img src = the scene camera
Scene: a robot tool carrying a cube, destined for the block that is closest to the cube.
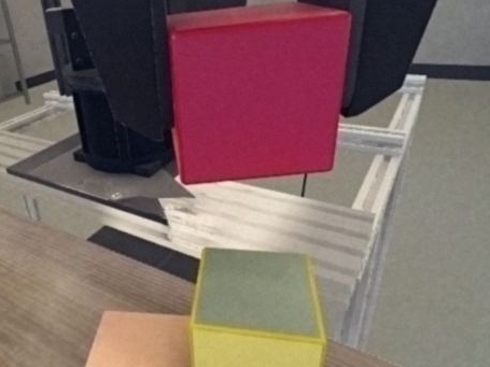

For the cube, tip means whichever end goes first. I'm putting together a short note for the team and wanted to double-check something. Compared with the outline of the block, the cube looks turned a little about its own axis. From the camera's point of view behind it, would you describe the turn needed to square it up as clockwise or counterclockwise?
Clockwise
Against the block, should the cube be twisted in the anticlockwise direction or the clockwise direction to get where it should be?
clockwise
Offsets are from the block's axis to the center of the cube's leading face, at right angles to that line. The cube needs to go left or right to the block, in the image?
Right
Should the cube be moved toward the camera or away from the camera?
toward the camera
